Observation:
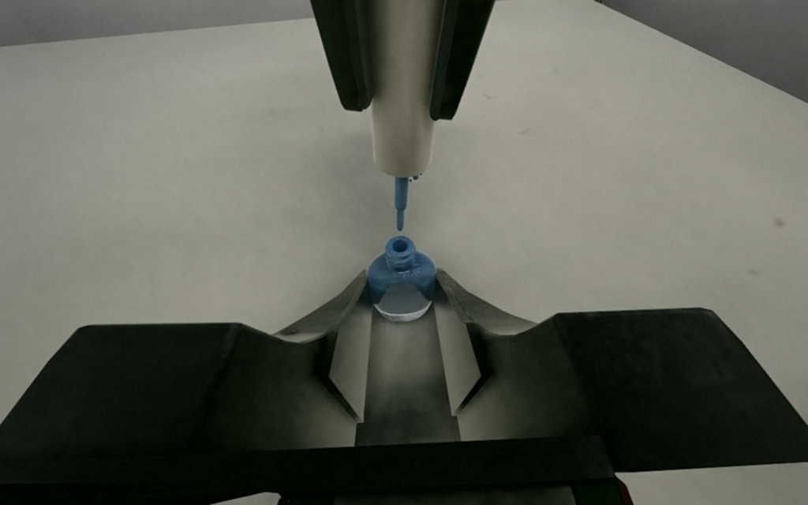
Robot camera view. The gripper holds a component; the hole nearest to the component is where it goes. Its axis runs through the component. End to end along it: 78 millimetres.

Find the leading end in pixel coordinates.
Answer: (399, 230)
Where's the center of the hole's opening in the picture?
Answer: (400, 245)
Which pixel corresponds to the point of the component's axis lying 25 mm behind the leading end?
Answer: (401, 182)
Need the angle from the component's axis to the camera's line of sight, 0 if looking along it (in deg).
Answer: 37 degrees
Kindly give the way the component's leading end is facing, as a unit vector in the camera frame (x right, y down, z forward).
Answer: [-0.03, 0.54, 0.84]
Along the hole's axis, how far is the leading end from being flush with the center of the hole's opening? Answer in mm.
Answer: 5.9 mm
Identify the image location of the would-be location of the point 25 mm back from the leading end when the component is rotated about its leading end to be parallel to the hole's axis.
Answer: (398, 179)
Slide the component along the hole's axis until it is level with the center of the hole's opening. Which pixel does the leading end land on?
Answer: (400, 239)
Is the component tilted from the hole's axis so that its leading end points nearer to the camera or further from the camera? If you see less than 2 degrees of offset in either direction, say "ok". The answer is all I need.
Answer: further
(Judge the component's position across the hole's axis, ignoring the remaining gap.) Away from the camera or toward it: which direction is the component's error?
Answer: Away from the camera.
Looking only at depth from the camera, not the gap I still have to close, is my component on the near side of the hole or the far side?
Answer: It's on the far side.
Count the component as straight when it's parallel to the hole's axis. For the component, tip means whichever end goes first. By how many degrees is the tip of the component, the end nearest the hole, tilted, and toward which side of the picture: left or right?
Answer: 2° to the left
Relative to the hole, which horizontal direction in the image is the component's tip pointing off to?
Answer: Left
